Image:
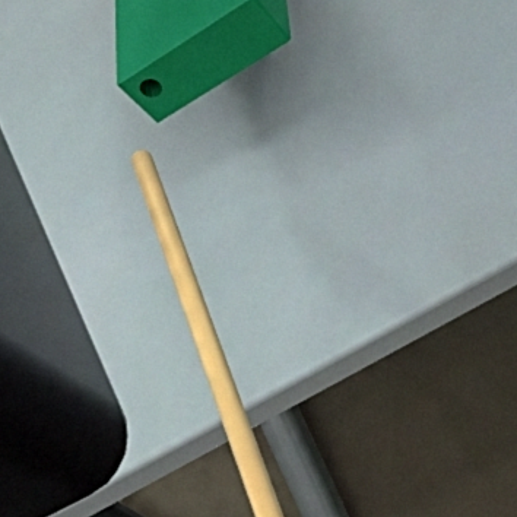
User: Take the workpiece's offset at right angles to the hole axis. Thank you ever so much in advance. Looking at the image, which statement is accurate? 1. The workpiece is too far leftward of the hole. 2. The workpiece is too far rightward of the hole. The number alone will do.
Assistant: 1
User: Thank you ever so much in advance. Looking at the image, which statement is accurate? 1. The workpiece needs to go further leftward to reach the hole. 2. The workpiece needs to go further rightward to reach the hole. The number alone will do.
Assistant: 2
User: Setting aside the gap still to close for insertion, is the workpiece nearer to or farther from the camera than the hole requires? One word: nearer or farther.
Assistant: nearer
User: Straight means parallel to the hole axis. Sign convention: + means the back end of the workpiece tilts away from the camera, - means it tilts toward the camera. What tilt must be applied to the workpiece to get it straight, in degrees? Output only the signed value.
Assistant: +7
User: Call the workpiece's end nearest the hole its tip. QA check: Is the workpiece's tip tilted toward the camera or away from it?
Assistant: The tip is tilted 7° away from the camera.
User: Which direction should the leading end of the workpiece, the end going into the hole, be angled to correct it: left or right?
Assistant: right
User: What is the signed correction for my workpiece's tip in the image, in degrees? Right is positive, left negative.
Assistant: 11°
